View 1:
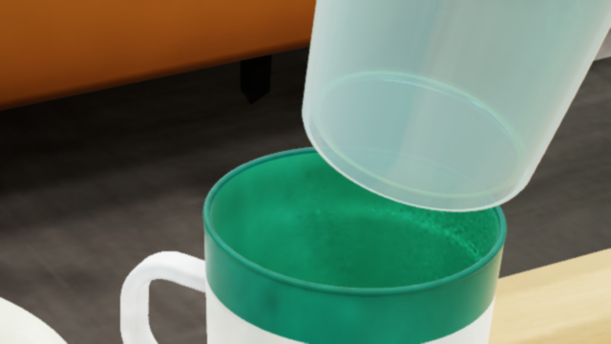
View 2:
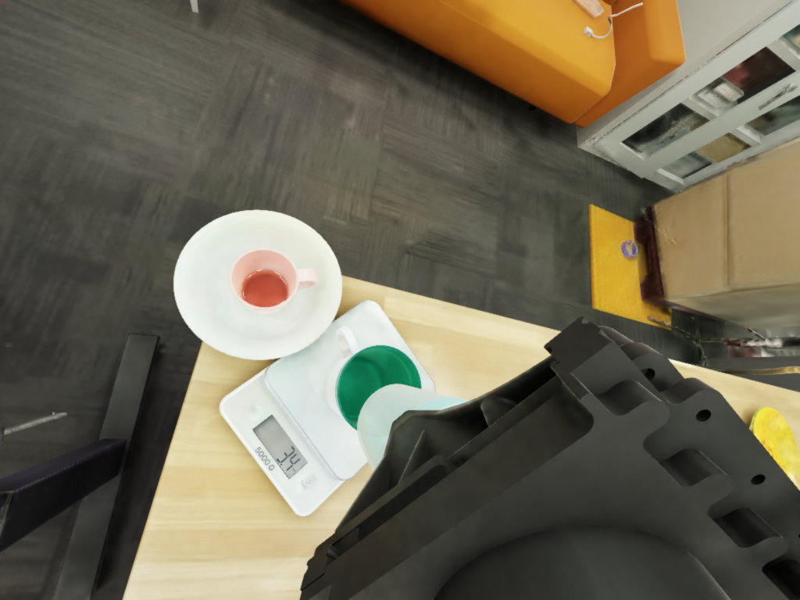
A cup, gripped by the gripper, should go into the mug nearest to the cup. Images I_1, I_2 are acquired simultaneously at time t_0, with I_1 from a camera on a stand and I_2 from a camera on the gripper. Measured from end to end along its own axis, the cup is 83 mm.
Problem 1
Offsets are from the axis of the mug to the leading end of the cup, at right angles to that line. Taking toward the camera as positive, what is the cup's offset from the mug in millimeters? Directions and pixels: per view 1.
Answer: 16.8 mm

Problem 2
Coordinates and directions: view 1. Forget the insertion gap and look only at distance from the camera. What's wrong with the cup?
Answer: Too close to the camera.

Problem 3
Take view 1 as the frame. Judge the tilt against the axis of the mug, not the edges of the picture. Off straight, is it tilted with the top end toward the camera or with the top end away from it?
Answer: Top toward

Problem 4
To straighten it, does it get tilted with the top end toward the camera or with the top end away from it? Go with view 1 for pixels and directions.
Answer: Top away

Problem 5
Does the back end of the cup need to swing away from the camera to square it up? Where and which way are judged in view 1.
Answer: Yes

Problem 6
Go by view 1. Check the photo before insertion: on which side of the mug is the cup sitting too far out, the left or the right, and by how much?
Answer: The right, 13.2 mm

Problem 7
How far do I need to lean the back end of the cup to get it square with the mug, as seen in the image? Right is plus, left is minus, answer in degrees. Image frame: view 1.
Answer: -11.5°

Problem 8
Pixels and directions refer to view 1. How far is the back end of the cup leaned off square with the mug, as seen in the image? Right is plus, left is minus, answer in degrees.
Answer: 11.5°
